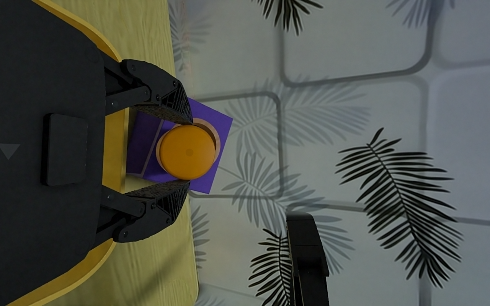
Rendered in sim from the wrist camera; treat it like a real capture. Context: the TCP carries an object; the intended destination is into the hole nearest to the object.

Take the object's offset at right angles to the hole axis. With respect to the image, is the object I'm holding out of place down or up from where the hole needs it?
down
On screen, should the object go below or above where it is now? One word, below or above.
above
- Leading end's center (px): (181, 151)
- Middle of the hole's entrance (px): (195, 144)
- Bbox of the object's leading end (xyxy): [155, 128, 204, 175]
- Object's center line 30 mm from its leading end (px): (187, 152)
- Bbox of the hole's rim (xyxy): [172, 122, 216, 166]
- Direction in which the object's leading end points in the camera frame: [-0.50, -0.02, 0.87]
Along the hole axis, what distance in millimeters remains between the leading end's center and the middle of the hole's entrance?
Hard to tell at this size: probably 14 to 41 mm. A closer look would settle it.
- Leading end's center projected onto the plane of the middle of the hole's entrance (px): (178, 151)
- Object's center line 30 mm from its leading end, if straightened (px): (188, 152)
